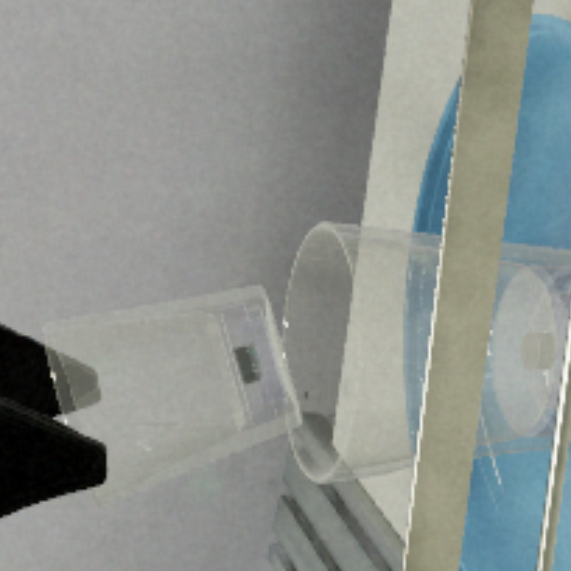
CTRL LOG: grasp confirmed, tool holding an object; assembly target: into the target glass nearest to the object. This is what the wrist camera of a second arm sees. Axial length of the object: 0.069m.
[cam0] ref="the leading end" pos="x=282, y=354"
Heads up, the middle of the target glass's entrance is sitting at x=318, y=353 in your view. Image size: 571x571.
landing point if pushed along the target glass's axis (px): x=317, y=354

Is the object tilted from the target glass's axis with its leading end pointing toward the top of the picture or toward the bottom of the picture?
up

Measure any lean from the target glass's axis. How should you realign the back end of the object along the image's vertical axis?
Tilt it up

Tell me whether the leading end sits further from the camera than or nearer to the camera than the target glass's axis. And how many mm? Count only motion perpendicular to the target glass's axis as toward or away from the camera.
Hard to tell from this view: somewhere between 7 mm nearer and 5 mm further. A closer look or another angle would help.

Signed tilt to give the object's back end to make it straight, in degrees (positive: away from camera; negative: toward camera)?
-14°

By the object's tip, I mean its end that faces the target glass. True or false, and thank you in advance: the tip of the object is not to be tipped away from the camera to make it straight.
False
